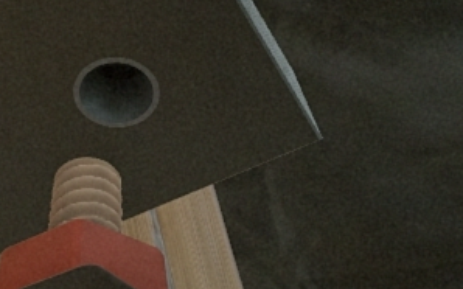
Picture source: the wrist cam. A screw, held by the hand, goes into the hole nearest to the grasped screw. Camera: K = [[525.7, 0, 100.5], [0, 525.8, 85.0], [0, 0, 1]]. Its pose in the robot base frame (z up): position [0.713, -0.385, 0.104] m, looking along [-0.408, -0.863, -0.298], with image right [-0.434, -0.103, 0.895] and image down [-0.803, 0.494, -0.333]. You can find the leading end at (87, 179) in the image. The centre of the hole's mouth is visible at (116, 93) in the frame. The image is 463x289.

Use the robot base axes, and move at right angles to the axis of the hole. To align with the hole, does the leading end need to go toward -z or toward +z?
+z
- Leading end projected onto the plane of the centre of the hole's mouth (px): (98, 77)
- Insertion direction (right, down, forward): [0.06, -0.57, 0.82]

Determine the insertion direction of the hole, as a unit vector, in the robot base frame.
[0.10, -0.99, 0.00]

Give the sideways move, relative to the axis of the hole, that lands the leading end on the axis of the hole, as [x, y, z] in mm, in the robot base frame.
[-5.9, -0.6, 1.7]
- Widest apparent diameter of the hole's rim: 74 px
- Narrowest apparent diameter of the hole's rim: 60 px
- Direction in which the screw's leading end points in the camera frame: [0.01, -0.53, 0.85]
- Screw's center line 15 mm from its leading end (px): (84, 244)

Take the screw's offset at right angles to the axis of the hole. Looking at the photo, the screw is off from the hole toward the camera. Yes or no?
Yes

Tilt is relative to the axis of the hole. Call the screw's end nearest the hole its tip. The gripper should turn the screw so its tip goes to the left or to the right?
So the tip goes to the right.
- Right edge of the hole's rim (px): (153, 97)
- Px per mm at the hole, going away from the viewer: 3.4
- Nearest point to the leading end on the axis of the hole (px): (110, 198)
